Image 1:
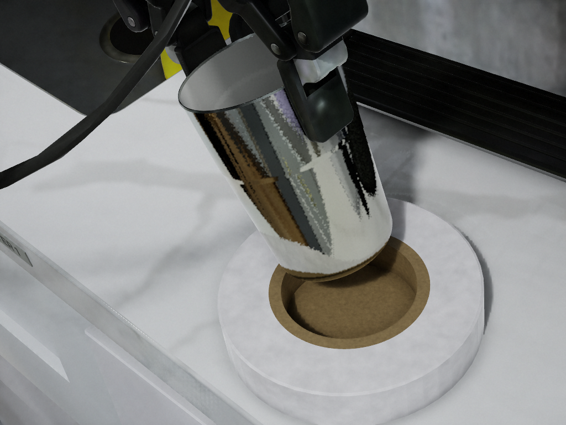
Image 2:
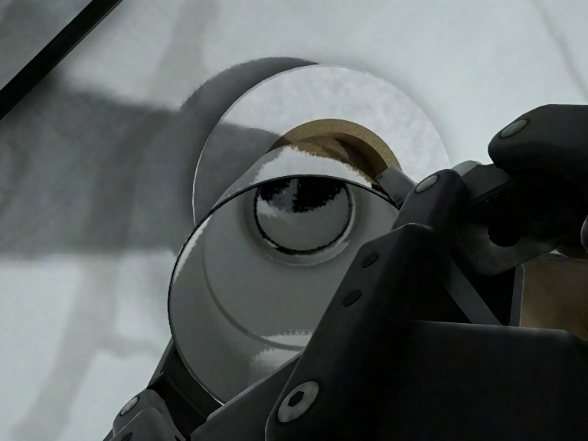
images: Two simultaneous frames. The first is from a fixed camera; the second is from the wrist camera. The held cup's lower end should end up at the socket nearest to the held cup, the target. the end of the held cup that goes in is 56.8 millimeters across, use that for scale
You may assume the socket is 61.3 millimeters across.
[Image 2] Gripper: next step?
Tilt the held cup's rear end 12 deg to the right and 14 deg toward the top of the picture, pivoting on its leading end. Shift the held cup 15.1 mm to the right. Then slide it straight in.
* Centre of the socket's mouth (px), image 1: (348, 286)
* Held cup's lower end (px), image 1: (339, 248)
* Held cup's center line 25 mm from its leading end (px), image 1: (319, 205)
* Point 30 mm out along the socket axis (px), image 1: (342, 239)
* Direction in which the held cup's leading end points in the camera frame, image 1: [0.39, 0.77, 0.50]
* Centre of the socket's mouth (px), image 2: (331, 201)
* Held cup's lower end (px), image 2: (302, 204)
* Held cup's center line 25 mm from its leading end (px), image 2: (303, 223)
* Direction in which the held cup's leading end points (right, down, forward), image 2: [0.00, -0.30, 0.95]
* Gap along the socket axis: 8.9 mm
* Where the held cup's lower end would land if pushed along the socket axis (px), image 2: (297, 204)
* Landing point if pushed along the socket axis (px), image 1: (341, 262)
